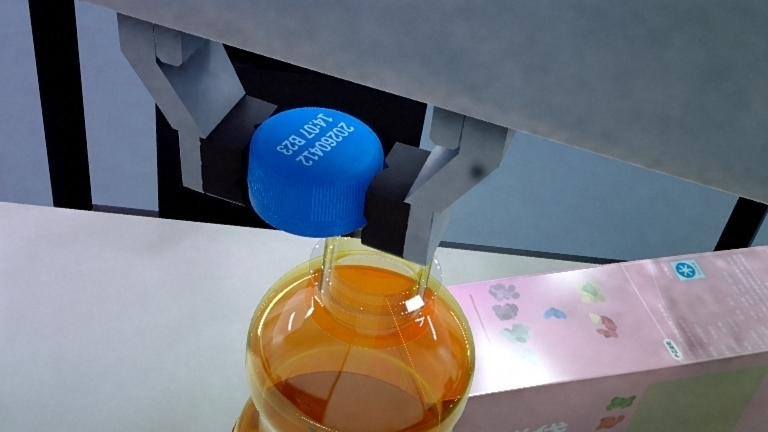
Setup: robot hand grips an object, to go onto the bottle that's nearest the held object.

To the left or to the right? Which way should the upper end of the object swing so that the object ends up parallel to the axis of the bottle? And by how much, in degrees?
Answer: right, 1 degree

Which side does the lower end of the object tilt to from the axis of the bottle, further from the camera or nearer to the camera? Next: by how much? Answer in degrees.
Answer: 0 degrees

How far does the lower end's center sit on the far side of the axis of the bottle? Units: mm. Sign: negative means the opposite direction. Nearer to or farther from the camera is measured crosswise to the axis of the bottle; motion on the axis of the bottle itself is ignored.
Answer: -5.4

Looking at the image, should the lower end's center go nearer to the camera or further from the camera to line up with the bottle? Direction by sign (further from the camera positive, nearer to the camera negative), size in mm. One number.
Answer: 5.4

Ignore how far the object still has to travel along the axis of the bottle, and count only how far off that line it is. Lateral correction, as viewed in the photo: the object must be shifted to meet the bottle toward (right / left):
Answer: Right

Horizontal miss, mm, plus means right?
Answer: -16.0 mm
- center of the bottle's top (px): [377, 258]
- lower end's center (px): [314, 195]
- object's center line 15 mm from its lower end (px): [318, 139]
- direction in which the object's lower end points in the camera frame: [-0.11, 0.75, 0.66]
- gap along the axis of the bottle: 21.0 mm
